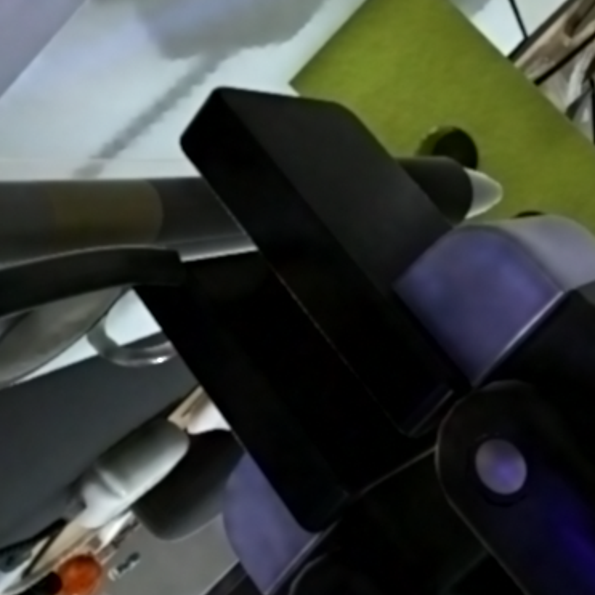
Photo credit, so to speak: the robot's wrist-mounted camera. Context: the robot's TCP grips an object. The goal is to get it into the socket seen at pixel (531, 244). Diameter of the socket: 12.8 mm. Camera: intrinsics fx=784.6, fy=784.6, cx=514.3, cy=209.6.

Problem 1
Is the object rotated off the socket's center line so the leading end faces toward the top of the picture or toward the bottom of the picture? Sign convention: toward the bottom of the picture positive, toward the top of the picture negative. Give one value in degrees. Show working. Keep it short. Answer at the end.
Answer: Leading end at [493, 192]
50 mm back along its center line: [302, 202]
If it were straight, that would be at [439, 202]
The difference has a component of 1.7 px toward the bottom of the picture
At about 8.79 px/mm, that's 1.7 / 8.79 = 0.2 mm
Its back end leans asin(0.2 / 50) = 0° that way
Answer: 0
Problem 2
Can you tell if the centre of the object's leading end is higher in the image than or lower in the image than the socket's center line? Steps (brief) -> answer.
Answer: Leading end at [493, 192], socket at [531, 244]
Gap along the axis ≈ 14.2 mm
Pushed straight in, it lands at [502, 190]
Its miss has a component of 53.5 px toward the top of the picture
Scale that way ≈ 5.19 px/mm
Offset = 53.5 / 5.19 = 10.3 mm
Answer: higher
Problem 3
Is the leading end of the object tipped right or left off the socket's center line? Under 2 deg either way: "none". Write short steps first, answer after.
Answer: Leading end at [493, 192]
50 mm back along its center line: [302, 202]
If it were straight, that would be at [439, 202]
The difference has a component of 143.8 px left
At about 8.61 px/mm, that's 143.8 / 8.61 = 16.7 mm
Its back end leans asin(16.7 / 50) = 20° that way, so its leading end points right
Answer: right
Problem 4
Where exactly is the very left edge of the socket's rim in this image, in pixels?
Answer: [497, 243]
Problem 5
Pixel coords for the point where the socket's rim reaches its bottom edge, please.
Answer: [531, 277]
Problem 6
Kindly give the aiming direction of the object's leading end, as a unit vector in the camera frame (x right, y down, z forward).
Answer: [0.42, -0.04, 0.91]
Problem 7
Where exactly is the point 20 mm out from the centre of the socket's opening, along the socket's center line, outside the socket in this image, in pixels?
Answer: [522, 254]
